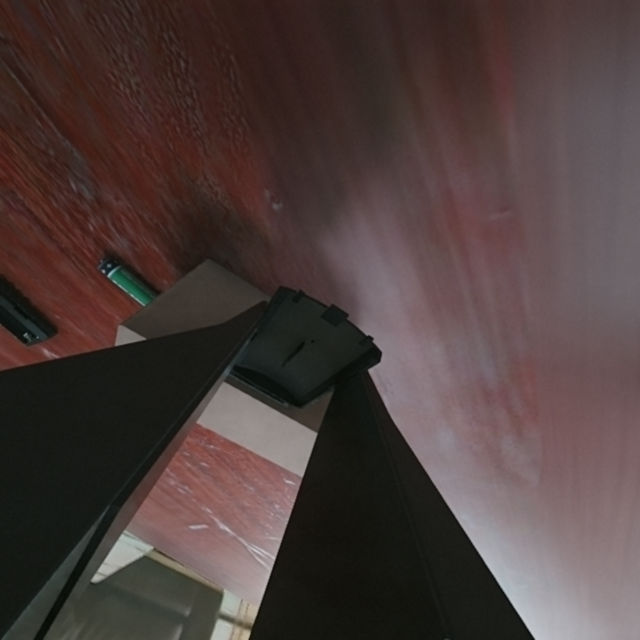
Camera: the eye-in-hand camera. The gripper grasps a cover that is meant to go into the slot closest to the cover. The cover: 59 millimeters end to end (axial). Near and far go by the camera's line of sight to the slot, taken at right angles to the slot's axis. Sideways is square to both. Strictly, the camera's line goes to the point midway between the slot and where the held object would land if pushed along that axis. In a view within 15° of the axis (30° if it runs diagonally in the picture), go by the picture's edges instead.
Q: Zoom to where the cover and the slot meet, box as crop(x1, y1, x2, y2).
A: crop(150, 210, 400, 460)
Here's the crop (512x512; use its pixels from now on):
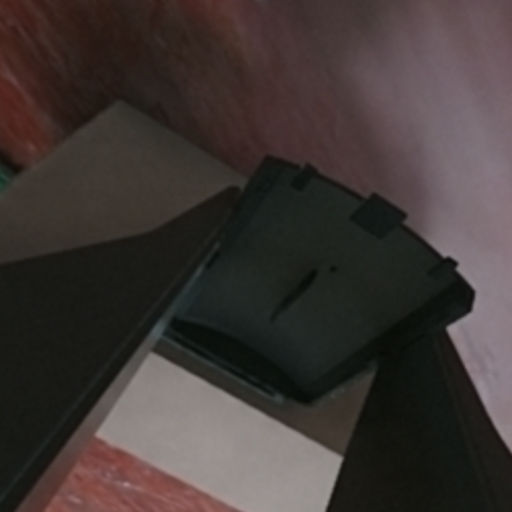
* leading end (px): (242, 355)
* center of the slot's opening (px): (203, 335)
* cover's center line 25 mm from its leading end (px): (288, 309)
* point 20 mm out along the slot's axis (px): (242, 281)
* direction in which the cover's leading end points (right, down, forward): [-0.47, 0.49, 0.73]
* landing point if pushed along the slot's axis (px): (235, 363)
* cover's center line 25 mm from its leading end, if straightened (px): (296, 286)

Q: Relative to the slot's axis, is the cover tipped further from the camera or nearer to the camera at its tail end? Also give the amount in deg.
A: 13° nearer
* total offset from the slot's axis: 9 mm
